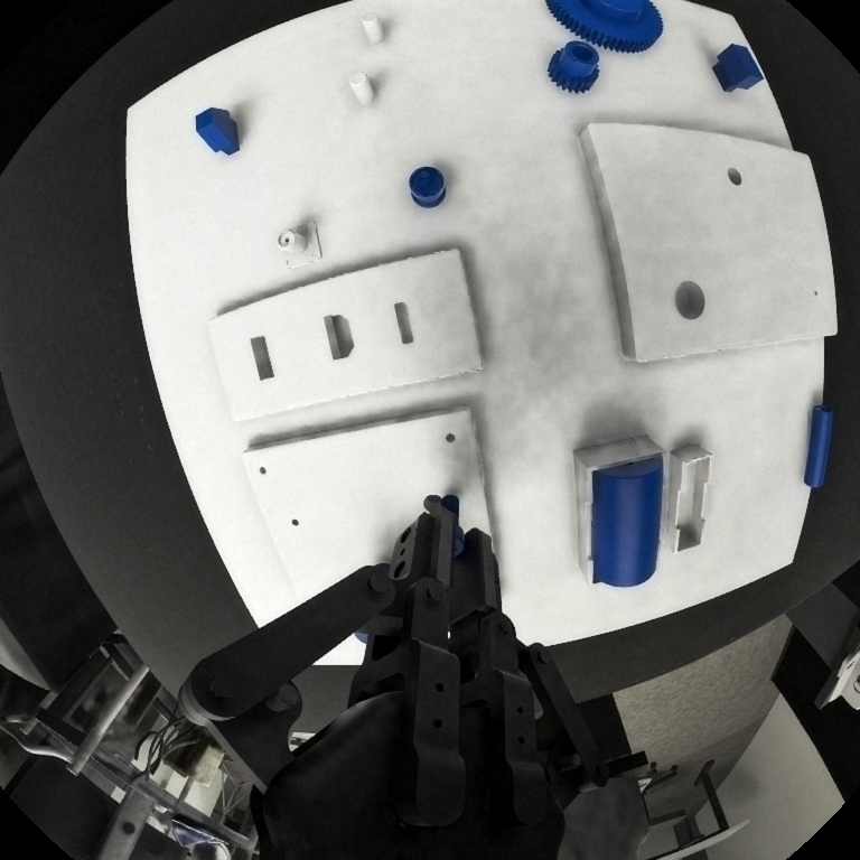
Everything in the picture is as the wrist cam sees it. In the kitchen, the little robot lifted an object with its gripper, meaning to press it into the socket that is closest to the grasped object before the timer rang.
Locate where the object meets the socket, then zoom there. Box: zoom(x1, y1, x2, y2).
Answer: zoom(390, 460, 510, 580)
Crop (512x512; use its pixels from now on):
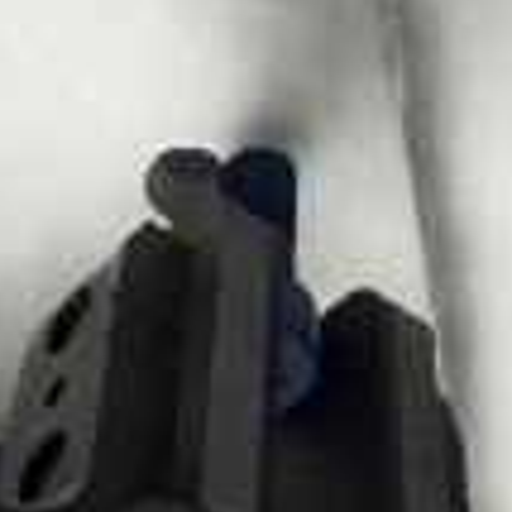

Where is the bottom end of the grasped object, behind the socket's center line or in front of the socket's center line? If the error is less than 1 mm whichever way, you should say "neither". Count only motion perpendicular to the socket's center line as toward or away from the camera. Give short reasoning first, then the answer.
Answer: Leading end at (258, 174), socket at (187, 185)
Gap along the axis ≈ 2.5 mm
Pushed straight in, it lands at (258, 163)
Its miss has a component of 27.1 px toward the viewer
Scale that way ≈ 8.46 px/mm
Offset = 27.1 / 8.46 = 3.2 mm
Final answer: In front

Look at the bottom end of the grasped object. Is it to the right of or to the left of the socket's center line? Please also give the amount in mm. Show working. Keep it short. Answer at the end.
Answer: Leading end at (258, 174), socket at (187, 185)
Gap along the axis ≈ 2.5 mm
Pushed straight in, it lands at (258, 163)
Its miss has a component of 69.8 px to the right
Scale that way ≈ 9.58 px/mm
Offset = 69.8 / 9.58 = 7.3 mm
Final answer: Right, 7.3 mm

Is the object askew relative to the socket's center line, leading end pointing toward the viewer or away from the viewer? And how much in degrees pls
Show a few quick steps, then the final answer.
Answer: If it were straight, the object would be seen about 27° from end-on
It's seen about 40° from end-on
Its back end leans 40 - 27 = 13° away from the viewer, so its leading end points toward the viewer
Final answer: Toward, 13 degrees
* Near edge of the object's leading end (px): (260, 143)
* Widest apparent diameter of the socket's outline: 85 px
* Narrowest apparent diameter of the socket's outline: 74 px
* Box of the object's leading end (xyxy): [219, 144, 297, 203]
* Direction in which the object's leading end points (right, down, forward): [0.08, -0.50, 0.86]
